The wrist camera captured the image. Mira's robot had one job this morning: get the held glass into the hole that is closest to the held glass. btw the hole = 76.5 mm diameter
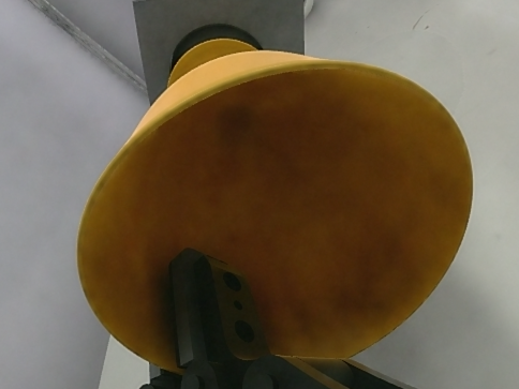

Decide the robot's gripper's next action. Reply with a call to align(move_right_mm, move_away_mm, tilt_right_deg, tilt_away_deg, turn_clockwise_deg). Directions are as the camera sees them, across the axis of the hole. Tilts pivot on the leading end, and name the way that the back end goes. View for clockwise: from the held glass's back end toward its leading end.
align(-3.9, -4.1, -5, 11, 0)
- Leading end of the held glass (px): (223, 95)
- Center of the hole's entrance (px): (218, 72)
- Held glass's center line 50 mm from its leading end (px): (232, 115)
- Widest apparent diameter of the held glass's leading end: 112 px
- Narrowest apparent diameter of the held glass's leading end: 108 px
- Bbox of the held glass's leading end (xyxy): [167, 38, 278, 147]
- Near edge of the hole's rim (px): (220, 23)
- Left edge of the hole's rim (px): (169, 71)

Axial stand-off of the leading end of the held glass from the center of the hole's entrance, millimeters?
Hard to tell from this far: about 24 to 49 mm. A closer look would help.
